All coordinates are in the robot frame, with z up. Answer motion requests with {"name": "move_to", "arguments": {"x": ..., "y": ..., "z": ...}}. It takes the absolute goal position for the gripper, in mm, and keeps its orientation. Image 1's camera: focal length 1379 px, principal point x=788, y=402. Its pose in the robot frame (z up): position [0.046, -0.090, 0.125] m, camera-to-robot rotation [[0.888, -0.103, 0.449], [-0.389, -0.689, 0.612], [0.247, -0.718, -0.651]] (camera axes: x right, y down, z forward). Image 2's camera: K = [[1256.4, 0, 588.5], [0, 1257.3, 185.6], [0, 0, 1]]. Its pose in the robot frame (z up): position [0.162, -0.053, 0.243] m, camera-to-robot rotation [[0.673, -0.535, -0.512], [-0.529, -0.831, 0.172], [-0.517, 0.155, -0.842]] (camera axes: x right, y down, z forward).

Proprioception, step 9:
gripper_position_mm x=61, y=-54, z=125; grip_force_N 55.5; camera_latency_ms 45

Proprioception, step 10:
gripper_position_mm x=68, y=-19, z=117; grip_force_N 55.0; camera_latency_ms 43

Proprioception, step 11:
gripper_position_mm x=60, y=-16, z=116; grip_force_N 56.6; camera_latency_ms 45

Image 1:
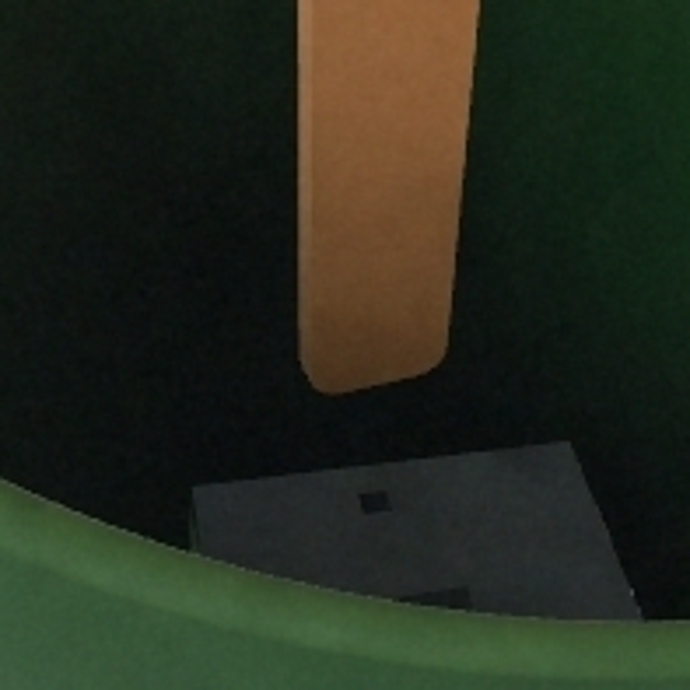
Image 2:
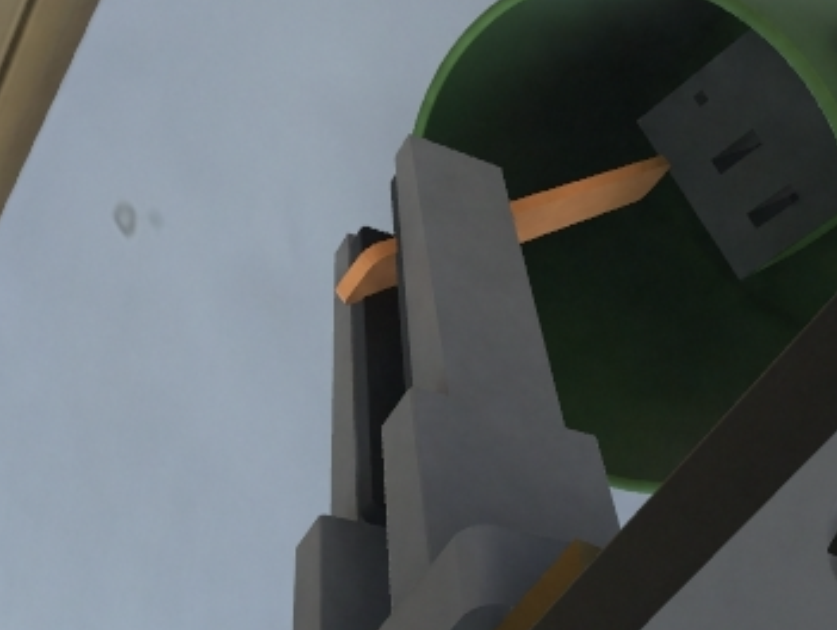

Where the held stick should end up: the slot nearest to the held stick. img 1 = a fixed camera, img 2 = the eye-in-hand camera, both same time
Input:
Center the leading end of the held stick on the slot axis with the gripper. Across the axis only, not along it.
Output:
{"name": "move_to", "arguments": {"x": 63, "y": -17, "z": 116}}
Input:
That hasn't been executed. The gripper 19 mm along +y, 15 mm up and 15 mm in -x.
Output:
{"name": "move_to", "arguments": {"x": 45, "y": 3, "z": 131}}
